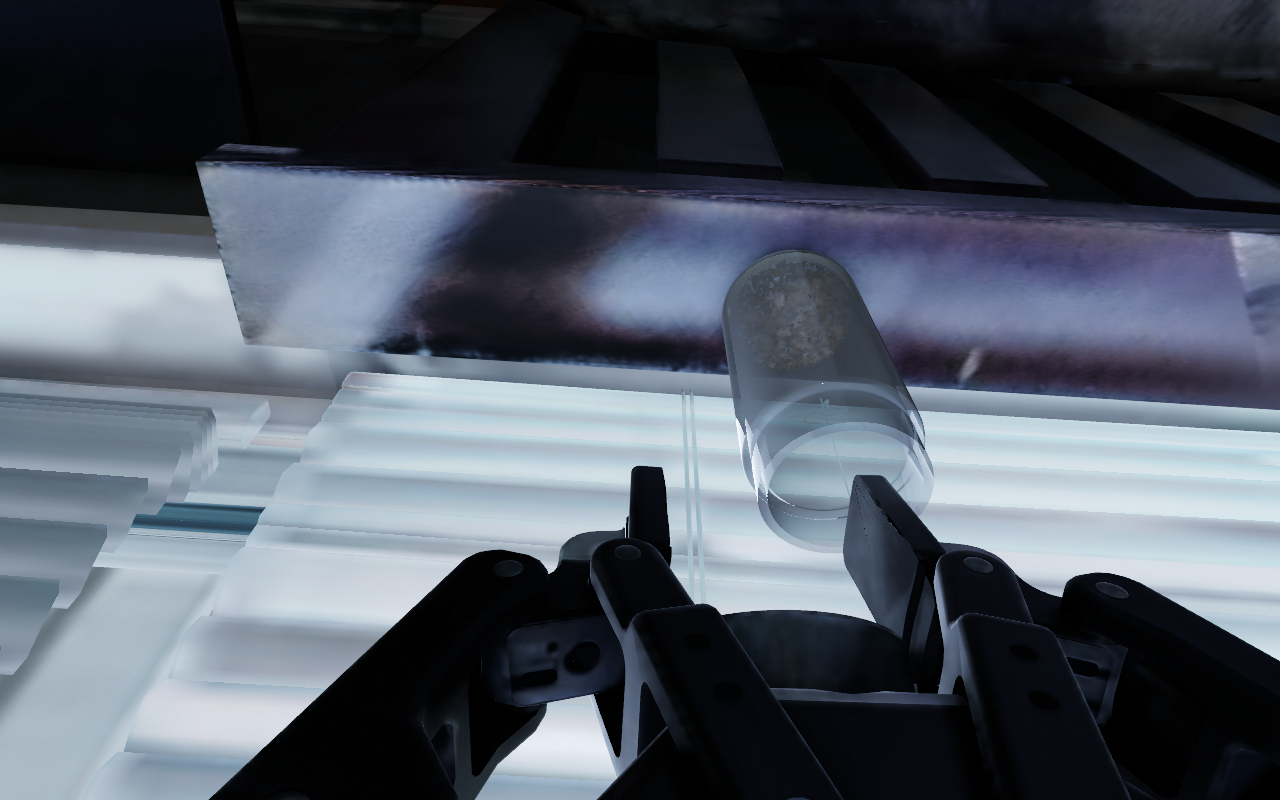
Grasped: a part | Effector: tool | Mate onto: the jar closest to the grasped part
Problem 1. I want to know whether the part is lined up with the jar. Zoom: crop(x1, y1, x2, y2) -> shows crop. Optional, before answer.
crop(380, 160, 1020, 800)
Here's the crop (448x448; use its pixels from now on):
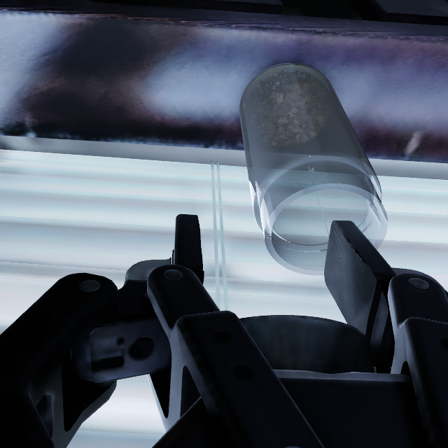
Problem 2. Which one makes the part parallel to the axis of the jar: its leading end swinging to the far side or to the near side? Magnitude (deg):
19° to the far side
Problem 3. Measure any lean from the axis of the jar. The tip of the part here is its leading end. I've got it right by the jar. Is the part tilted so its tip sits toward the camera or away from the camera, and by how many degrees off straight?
Tip toward the camera, 19°
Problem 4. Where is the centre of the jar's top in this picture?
(325, 232)
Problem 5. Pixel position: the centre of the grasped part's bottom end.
(278, 345)
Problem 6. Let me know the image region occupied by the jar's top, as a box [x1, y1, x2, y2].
[264, 183, 388, 276]
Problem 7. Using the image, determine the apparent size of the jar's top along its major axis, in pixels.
125
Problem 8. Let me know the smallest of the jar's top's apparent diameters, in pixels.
90
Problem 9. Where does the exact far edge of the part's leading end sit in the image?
(291, 369)
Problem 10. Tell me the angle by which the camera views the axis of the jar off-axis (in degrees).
43
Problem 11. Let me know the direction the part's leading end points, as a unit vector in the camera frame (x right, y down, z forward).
[0.04, -0.81, 0.59]
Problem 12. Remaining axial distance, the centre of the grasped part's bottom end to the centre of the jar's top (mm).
40.0 mm
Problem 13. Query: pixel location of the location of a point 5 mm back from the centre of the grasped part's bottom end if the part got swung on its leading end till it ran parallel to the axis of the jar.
(281, 362)
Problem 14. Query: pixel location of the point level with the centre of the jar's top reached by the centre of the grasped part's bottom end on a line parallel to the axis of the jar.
(262, 240)
